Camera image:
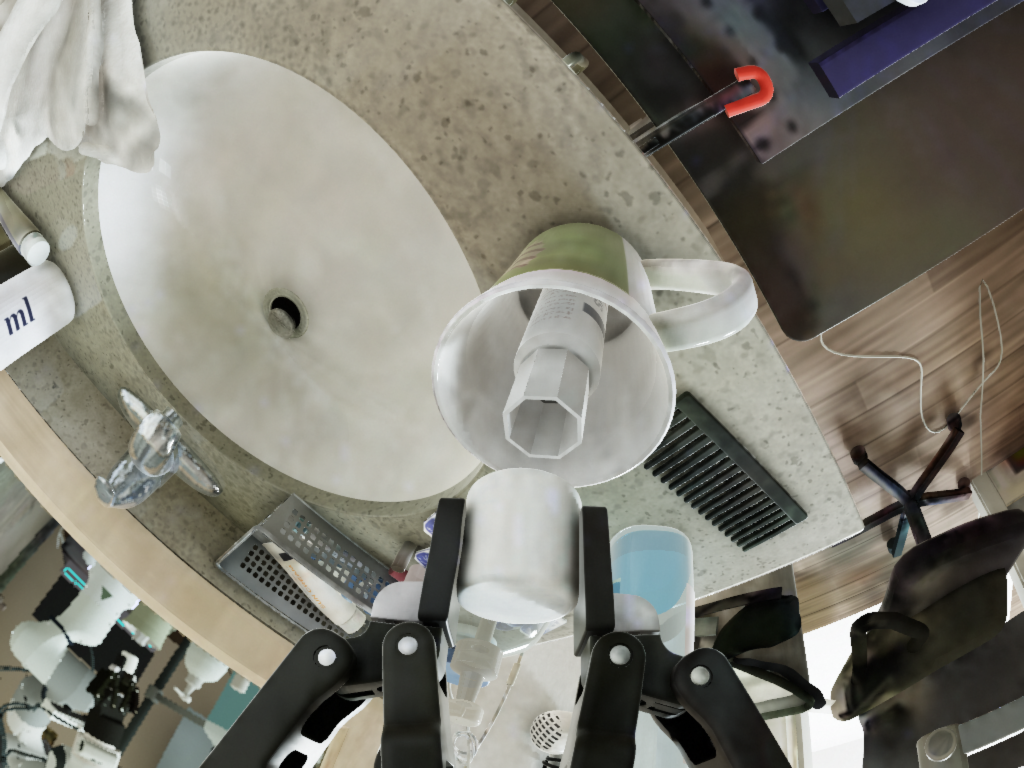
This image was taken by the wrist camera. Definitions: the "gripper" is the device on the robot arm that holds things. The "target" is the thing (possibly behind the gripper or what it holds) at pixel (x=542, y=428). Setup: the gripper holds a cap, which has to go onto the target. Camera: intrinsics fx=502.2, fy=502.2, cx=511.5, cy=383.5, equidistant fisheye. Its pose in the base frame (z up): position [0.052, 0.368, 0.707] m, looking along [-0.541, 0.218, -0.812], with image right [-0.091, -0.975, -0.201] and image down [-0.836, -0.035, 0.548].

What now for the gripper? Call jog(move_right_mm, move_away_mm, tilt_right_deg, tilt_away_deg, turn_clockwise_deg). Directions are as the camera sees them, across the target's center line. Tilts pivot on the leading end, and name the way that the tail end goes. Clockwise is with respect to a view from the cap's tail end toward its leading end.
jog(0.0, -3.9, -8, -6, 0)
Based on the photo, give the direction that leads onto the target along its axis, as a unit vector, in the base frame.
[0.00, 0.00, -1.00]
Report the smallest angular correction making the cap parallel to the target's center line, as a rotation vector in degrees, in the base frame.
[-6, 8, 0]
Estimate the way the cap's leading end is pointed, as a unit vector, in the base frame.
[0.14, 0.11, -0.98]
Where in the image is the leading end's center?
[524, 500]
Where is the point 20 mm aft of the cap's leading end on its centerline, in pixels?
[519, 558]
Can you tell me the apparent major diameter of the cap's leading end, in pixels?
113 px
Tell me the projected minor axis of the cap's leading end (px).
64 px
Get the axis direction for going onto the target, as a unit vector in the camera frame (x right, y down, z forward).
[0.20, -0.55, 0.81]
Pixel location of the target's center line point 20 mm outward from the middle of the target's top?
[532, 468]
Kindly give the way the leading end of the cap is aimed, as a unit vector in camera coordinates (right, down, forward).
[0.08, -0.66, 0.75]
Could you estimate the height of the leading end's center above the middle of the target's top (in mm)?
30.4 mm
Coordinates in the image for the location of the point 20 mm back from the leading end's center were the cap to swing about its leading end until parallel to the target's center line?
[510, 552]
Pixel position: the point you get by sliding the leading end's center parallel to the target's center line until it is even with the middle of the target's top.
[540, 436]
